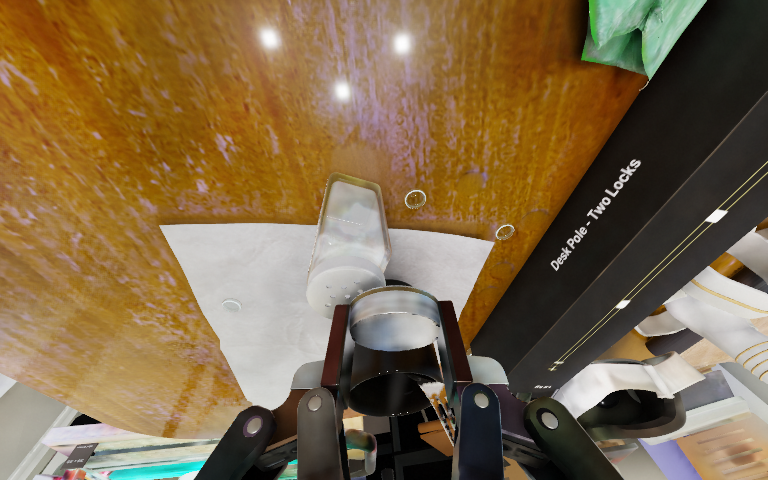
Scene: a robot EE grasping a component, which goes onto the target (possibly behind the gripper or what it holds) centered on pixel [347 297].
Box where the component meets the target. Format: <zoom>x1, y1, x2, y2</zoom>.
<zoom>280, 170, 540, 430</zoom>
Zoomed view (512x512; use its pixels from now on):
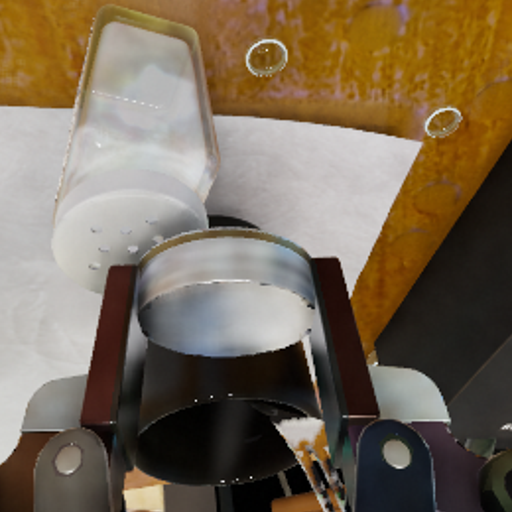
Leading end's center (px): [225, 274]
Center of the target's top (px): [132, 251]
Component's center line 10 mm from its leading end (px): [226, 313]
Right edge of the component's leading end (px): [313, 274]
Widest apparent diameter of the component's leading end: 179 px
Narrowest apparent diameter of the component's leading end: 87 px
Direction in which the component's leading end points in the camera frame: [-0.01, -0.74, 0.68]
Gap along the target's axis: 8.8 mm
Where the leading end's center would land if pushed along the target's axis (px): [221, 247]
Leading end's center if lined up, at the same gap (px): [131, 279]

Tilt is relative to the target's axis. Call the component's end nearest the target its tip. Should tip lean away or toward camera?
away

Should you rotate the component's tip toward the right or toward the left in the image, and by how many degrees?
Toward the left, 5°

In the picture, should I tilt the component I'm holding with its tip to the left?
Yes

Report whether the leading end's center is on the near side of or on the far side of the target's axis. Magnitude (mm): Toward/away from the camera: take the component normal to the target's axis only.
Far side, 1.0 mm
